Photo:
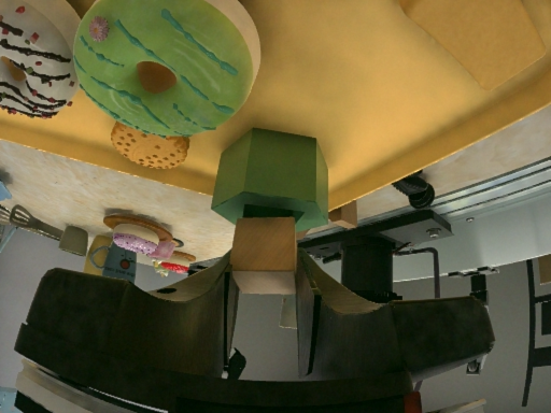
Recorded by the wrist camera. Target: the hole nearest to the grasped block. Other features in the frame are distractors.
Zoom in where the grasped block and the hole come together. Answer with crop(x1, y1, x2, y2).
crop(210, 160, 350, 300)
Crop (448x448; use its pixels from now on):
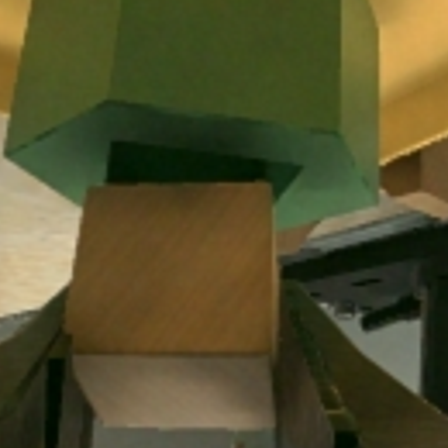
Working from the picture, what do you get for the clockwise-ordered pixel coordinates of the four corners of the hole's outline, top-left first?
(110, 139), (306, 165), (262, 218), (102, 198)
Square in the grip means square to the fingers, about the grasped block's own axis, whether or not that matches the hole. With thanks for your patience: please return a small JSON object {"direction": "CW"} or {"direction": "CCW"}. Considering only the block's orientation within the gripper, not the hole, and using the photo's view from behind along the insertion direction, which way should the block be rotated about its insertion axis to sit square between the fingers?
{"direction": "CW"}
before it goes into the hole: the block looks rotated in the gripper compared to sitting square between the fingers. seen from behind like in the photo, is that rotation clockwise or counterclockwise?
counterclockwise
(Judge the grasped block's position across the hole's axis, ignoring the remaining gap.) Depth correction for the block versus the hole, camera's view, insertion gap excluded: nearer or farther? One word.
farther
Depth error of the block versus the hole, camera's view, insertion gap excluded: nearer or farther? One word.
nearer
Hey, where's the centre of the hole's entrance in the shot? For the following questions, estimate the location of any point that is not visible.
(195, 183)
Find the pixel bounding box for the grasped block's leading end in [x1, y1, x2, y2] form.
[84, 179, 278, 279]
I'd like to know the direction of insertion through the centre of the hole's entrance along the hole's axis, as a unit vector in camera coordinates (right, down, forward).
[0.08, -0.93, 0.37]
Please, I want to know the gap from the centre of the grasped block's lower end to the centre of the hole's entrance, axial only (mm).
10.7 mm
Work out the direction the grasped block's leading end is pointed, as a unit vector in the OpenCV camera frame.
[0.05, -0.77, 0.64]
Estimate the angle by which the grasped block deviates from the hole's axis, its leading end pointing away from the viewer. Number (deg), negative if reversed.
18
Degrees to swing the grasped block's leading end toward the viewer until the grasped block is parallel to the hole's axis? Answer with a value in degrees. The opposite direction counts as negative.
18
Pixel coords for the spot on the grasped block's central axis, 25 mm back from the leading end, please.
(178, 368)
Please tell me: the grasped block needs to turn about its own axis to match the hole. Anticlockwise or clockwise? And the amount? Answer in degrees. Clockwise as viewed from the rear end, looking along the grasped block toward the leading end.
clockwise, 16 deg
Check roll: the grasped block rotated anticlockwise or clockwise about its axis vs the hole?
anticlockwise
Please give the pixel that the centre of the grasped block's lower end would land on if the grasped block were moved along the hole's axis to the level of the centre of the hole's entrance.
(193, 175)
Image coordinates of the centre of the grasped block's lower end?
(187, 234)
